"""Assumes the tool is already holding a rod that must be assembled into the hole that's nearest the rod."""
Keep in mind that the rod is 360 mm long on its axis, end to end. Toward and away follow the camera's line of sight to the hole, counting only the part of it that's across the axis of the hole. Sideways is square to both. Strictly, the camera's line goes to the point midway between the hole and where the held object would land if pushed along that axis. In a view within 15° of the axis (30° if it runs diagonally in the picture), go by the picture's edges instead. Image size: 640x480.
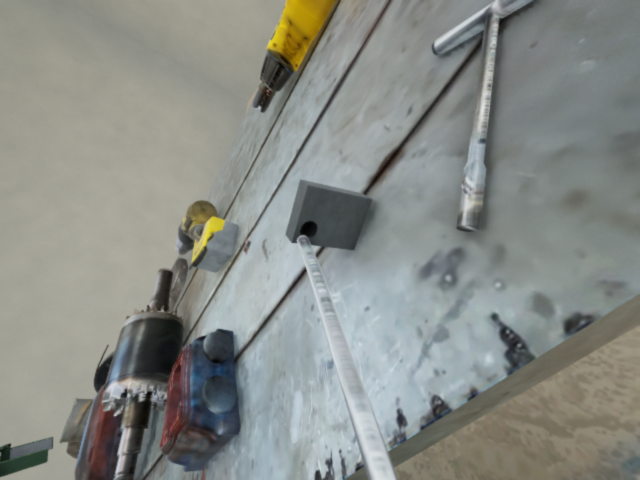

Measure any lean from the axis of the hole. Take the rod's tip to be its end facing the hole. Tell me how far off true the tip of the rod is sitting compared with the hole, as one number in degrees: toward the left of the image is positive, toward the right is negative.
-10°
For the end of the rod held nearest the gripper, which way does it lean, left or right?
left
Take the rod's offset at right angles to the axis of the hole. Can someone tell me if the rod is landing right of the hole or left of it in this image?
It's landing left of it.
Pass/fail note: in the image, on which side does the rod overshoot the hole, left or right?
Left
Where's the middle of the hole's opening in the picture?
(308, 229)
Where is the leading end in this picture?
(302, 240)
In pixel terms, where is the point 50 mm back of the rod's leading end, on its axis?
(313, 275)
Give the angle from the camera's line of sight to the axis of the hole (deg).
31 degrees
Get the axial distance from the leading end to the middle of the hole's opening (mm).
4.2 mm
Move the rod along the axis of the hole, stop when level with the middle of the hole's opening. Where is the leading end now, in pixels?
(300, 237)
